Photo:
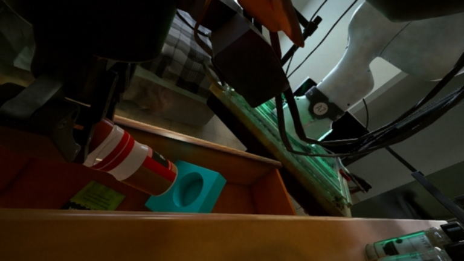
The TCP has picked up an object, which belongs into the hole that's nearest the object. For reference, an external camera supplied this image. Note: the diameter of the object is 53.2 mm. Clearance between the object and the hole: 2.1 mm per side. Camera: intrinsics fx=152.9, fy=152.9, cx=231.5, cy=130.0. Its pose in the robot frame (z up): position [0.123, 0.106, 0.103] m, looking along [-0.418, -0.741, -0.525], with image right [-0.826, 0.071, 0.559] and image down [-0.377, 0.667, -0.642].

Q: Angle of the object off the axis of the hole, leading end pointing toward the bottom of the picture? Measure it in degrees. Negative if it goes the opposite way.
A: -3
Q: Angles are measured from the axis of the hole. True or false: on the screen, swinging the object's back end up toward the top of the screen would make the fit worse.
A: False
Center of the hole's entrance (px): (187, 188)
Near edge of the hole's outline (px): (198, 195)
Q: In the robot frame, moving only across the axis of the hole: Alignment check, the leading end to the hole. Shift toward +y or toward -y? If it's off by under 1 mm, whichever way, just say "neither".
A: +y
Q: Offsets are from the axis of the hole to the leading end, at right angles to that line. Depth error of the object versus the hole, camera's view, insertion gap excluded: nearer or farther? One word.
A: farther
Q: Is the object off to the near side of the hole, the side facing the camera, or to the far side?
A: far
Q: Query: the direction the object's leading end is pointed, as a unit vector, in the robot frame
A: [-0.86, -0.05, -0.51]
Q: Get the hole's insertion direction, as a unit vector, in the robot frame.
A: [-0.85, 0.00, -0.53]
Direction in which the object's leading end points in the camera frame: [0.42, 0.61, 0.67]
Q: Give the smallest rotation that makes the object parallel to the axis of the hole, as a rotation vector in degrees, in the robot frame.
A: [2, -1, -3]
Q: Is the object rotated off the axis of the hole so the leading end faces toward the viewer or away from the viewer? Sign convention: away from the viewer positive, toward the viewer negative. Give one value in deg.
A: 1
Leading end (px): (164, 179)
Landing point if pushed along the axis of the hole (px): (175, 186)
